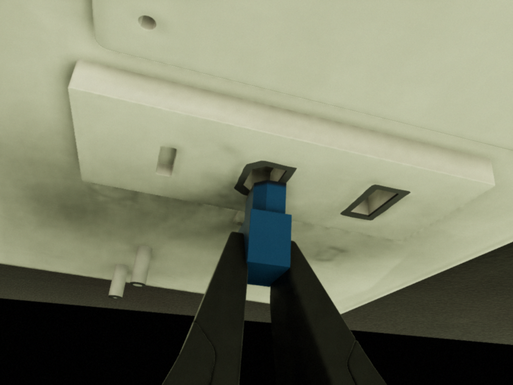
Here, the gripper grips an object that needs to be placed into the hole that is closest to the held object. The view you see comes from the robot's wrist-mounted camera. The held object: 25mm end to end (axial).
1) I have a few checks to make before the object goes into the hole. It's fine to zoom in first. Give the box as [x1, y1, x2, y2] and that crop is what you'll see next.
[180, 110, 370, 300]
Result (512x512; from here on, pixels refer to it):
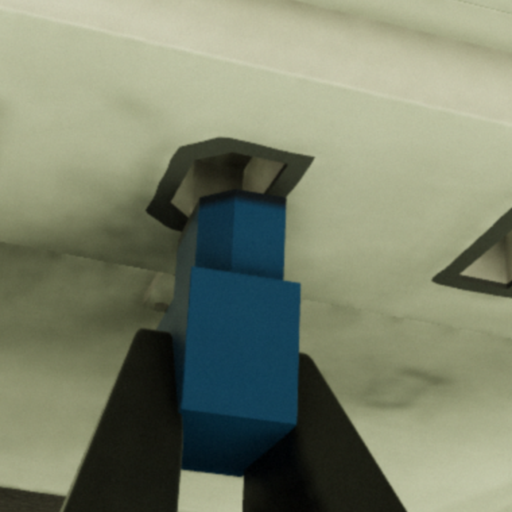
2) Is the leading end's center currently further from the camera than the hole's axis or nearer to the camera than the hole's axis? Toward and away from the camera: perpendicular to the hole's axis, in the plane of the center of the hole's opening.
further
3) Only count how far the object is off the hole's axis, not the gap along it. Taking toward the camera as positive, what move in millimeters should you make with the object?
1.9 mm
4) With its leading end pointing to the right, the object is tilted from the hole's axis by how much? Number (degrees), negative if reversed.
-1
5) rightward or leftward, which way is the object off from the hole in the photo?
rightward
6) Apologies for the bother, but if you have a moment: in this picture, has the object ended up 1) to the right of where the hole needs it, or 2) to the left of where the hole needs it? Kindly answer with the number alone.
1
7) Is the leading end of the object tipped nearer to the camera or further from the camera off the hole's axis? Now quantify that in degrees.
0°
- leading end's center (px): (226, 225)
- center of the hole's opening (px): (221, 192)
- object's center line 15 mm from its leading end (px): (219, 351)
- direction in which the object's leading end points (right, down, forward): [0.06, -0.89, 0.45]
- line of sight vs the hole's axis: 62°
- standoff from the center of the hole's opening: 3.1 mm
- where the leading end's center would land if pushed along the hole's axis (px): (228, 201)
